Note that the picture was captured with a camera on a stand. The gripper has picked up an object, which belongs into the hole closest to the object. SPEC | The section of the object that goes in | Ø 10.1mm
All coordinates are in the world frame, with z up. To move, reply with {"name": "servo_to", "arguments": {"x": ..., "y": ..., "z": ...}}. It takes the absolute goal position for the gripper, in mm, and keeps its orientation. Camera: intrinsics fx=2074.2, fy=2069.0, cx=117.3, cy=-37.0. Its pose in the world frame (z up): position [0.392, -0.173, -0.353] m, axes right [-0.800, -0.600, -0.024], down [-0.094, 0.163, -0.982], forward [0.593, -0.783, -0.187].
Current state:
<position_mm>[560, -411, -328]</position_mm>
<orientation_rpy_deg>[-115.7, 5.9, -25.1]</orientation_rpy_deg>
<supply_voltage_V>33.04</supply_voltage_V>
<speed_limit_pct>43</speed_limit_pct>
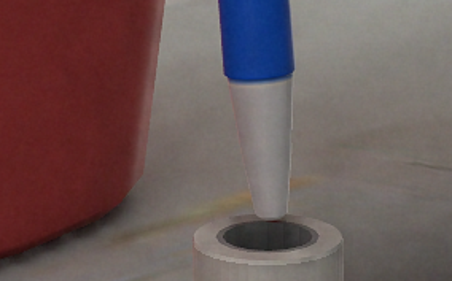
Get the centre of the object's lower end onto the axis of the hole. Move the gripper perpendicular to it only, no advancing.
{"name": "servo_to", "arguments": {"x": 562, "y": -412, "z": -328}}
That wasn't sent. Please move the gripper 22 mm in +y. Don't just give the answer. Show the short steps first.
Now at [560, -411, -328]
Move by [0, 22, 0]
x: 560 + 0 = 560
y: -411 + 22 = -389
z: -328 + 0 = -328
Answer: {"name": "servo_to", "arguments": {"x": 560, "y": -389, "z": -328}}
